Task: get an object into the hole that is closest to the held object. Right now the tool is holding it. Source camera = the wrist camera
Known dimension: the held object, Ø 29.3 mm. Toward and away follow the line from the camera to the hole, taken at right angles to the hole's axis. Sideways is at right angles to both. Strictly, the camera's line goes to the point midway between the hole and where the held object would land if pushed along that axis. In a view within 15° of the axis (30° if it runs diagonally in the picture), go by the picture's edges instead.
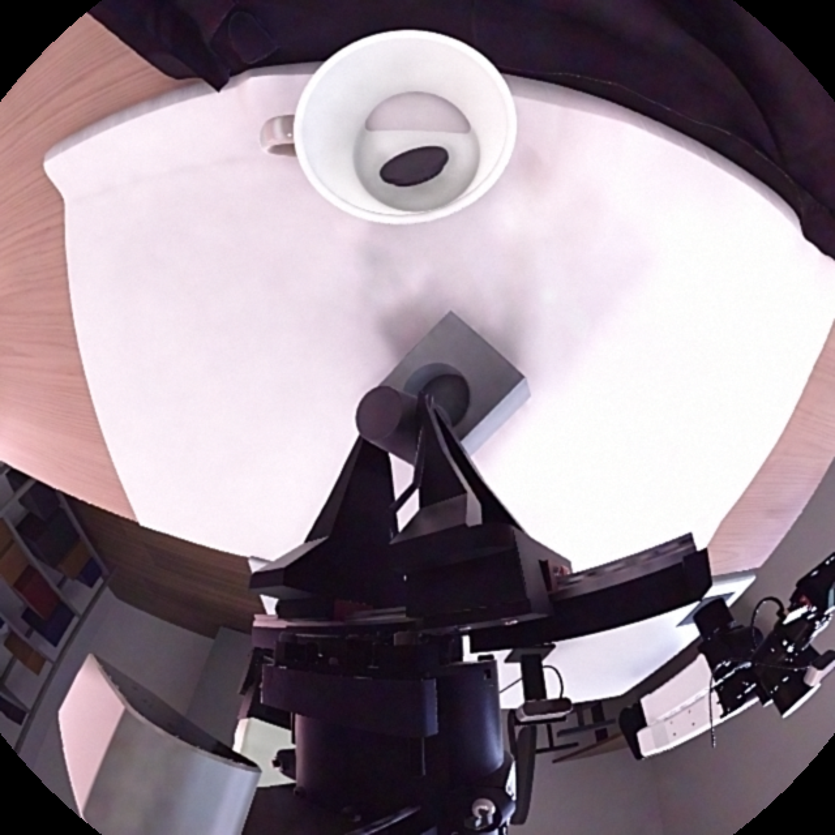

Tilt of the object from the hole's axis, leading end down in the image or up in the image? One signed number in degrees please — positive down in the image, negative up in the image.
3
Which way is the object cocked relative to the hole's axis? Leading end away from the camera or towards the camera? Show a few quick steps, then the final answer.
If it were straight, the object would be seen about 21° from end-on
It's seen about 32° from end-on
Its tail end leans 32 - 21 = 11° away from the camera, so its leading end points towards the camera
So: towards
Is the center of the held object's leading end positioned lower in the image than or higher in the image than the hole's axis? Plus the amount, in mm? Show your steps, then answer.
Leading end at (422, 434), hole at (434, 397)
Gap along the axis ≈ 5.7 mm
Pushed straight in, it lands at (426, 435)
Its miss has a component of 37.5 px down in the image
Scale that way ≈ 2.16 px/mm
Offset = 37.5 / 2.16 = 17.4 mm
So: lower, 17.4 mm
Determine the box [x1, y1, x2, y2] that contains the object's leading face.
[394, 402, 452, 466]
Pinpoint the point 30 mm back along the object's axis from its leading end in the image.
(384, 416)
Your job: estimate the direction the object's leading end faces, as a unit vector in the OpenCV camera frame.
[0.49, 0.26, 0.83]
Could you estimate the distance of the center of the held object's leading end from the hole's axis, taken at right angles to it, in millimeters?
17.8 mm
